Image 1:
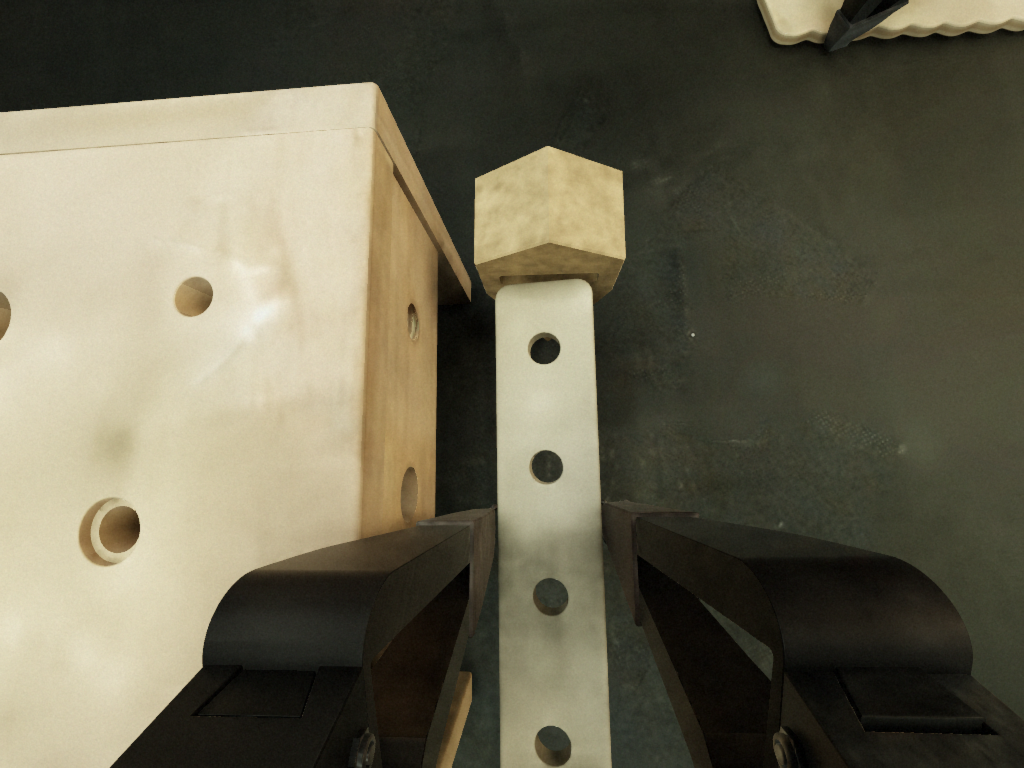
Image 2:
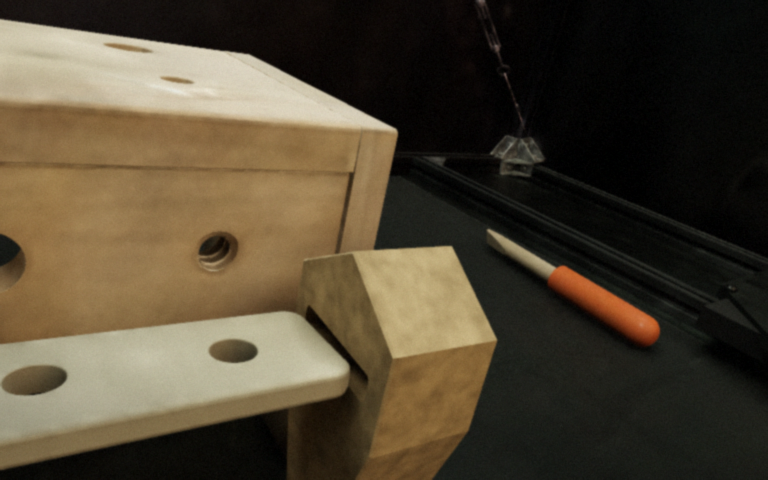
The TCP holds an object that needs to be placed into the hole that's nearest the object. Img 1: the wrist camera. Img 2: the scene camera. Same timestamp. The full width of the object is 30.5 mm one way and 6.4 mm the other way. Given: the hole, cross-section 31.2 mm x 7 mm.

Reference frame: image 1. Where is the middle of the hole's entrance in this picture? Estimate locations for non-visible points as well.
(548, 278)
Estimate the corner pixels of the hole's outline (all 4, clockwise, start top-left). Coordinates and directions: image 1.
(498, 275), (599, 272), (597, 281), (501, 284)
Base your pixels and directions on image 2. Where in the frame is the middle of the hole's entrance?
(333, 350)
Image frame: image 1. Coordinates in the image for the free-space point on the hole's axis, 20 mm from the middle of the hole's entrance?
(549, 340)
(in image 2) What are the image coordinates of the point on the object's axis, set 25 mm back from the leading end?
(217, 366)
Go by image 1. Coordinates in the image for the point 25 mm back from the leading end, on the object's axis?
(545, 360)
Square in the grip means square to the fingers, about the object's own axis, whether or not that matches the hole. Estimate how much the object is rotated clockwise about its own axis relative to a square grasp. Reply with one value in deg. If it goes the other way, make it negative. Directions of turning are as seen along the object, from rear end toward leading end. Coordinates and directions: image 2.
-5
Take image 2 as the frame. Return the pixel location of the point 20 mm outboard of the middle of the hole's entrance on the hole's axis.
(249, 363)
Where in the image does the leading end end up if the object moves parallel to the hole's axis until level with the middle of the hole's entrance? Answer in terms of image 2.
(329, 348)
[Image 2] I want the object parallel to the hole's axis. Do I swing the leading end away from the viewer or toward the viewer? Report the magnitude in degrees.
1° toward
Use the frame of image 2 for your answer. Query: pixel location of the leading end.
(324, 348)
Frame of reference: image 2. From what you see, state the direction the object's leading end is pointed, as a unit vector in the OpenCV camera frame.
[0.83, -0.04, 0.56]
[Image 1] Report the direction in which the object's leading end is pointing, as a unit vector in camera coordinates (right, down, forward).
[-0.01, -0.99, 0.14]
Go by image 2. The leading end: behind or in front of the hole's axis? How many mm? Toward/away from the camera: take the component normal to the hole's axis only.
2 mm behind
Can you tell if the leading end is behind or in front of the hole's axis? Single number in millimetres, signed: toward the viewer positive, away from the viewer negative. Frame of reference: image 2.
-2
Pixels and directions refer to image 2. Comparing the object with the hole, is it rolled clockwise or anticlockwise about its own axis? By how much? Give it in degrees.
5° anticlockwise
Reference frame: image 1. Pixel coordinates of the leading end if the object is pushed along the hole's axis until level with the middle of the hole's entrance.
(543, 279)
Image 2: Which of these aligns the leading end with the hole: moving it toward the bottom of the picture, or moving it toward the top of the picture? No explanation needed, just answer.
down
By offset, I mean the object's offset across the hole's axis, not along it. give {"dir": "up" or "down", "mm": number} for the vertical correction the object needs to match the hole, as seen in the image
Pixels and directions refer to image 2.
{"dir": "down", "mm": 1}
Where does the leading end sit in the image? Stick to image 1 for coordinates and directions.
(543, 283)
